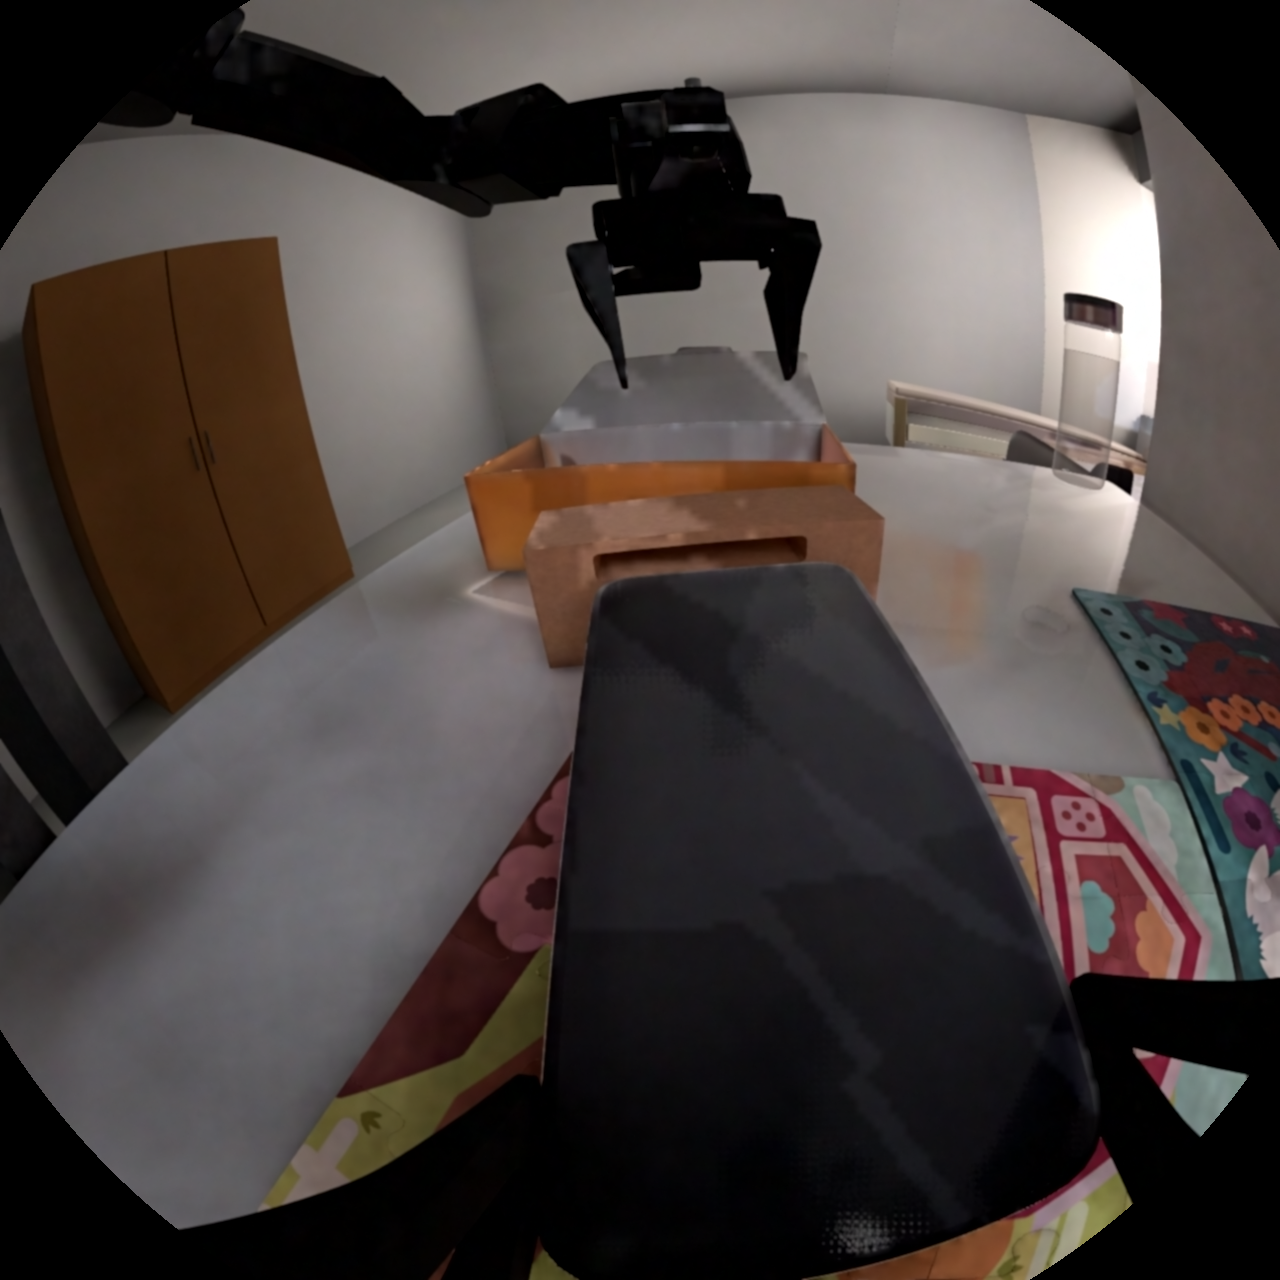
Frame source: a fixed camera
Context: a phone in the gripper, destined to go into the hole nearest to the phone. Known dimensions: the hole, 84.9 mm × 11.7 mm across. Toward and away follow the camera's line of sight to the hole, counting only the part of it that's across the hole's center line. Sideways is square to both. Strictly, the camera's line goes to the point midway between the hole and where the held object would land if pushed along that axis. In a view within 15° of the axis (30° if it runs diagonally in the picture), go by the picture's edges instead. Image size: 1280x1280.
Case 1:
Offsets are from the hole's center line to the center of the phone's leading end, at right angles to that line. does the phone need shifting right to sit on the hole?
no
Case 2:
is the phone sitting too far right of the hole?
yes
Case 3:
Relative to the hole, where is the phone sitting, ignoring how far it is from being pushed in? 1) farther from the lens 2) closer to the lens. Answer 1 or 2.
2
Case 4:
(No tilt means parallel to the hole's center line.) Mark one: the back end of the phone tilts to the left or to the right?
left
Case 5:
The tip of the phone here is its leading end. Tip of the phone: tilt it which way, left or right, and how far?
2° to the left
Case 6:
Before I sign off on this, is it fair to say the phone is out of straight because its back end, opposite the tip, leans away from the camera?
Yes
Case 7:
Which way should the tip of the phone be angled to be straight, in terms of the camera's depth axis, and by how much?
Away from the camera, 3°
